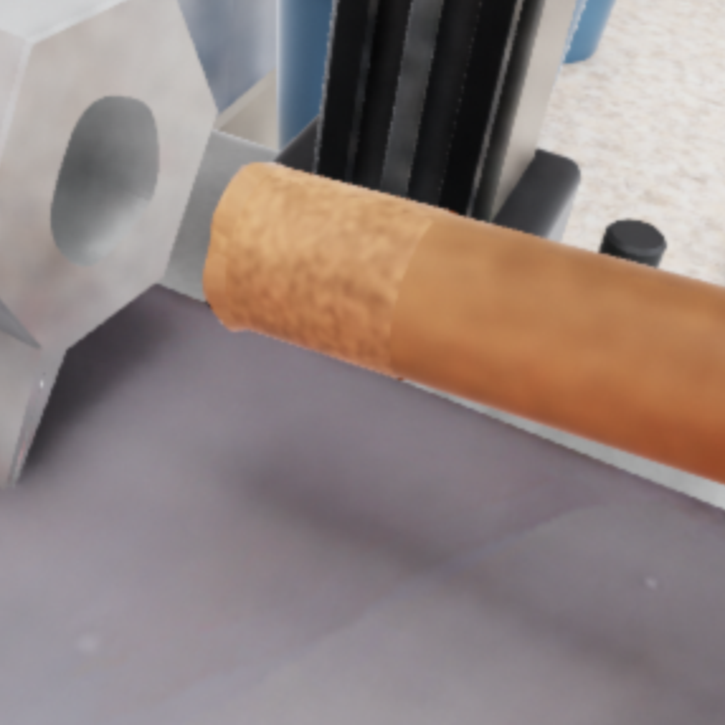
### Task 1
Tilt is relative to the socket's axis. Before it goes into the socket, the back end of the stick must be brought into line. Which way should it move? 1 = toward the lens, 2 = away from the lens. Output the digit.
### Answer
2
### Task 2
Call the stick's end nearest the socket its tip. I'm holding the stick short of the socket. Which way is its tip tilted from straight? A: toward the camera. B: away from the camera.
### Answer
B
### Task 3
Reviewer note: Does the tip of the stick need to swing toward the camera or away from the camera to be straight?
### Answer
The tip needs to swing 4° toward the camera.
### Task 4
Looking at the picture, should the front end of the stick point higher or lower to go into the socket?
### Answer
higher
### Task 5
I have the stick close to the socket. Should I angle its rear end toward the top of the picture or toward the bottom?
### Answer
Bottom
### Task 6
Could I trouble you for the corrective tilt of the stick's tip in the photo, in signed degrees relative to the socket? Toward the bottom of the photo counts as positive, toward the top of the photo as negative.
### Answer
-6°
